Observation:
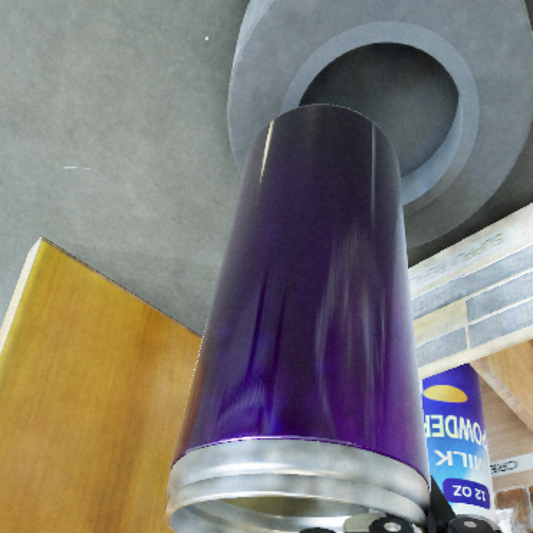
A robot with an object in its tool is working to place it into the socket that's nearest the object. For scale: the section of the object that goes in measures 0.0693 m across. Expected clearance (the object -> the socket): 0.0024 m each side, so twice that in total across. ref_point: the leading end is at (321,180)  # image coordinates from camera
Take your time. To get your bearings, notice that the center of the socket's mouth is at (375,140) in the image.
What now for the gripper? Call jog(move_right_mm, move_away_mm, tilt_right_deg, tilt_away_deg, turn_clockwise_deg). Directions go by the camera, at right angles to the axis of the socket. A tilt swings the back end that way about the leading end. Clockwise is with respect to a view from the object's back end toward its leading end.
jog(23.7, -3.9, 1, -1, 0)

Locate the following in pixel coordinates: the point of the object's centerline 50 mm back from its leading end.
(315,268)

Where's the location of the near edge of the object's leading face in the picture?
(318,101)

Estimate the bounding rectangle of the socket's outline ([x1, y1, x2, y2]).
[293, 42, 462, 212]

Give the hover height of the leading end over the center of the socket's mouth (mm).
19.7 mm

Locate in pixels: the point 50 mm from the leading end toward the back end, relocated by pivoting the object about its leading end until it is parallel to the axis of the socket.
(317,266)

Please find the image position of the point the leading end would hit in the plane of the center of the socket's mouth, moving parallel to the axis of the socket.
(323,151)
